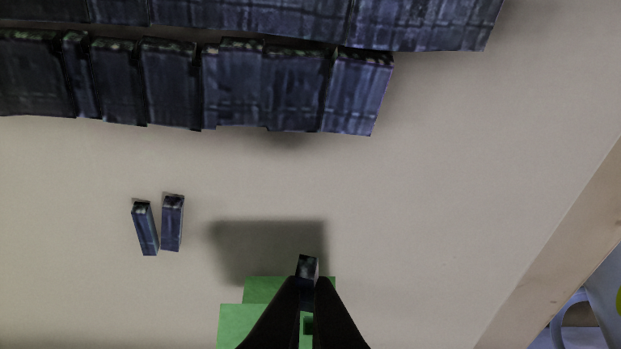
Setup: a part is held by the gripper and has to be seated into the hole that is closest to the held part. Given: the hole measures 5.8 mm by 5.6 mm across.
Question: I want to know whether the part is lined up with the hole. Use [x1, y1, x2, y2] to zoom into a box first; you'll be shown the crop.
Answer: [260, 220, 380, 340]
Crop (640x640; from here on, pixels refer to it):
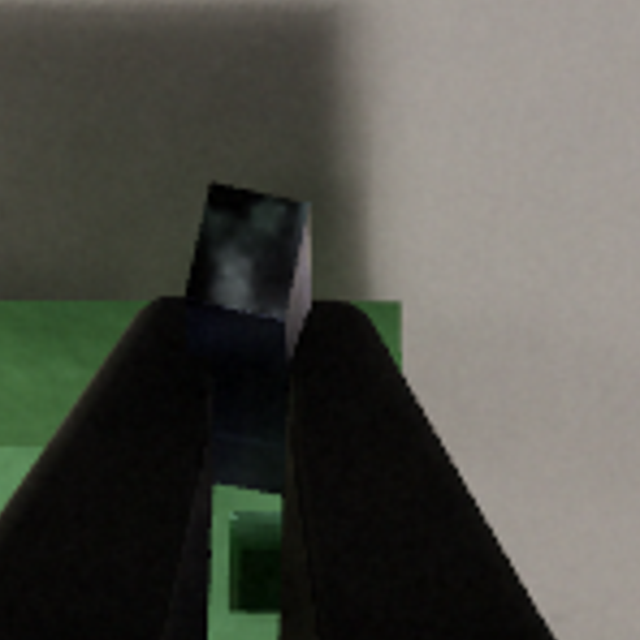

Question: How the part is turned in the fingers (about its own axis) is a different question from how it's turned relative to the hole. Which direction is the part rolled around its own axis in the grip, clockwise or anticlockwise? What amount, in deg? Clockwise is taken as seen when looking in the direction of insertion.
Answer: clockwise, 10°

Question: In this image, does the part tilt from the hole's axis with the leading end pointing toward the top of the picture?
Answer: no

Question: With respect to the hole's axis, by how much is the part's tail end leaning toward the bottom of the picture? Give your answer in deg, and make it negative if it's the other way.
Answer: -5

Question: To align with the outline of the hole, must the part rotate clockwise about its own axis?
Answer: no

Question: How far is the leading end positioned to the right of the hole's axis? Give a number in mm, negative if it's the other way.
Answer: 0

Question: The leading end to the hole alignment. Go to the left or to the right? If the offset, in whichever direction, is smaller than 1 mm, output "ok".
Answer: ok

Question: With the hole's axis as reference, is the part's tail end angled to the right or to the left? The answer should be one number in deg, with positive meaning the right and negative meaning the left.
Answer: -1
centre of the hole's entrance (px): (280,561)
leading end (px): (251,437)
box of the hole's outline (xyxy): [227, 510, 332, 613]
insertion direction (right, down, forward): [0.04, 0.47, 0.88]

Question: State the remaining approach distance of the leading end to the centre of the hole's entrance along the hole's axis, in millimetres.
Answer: Unclear from nearly end-on: about 23 to 39 mm. A look from the side would settle it.
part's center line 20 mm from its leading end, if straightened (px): (228,321)
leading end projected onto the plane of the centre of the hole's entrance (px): (276,554)
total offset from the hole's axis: 0 mm
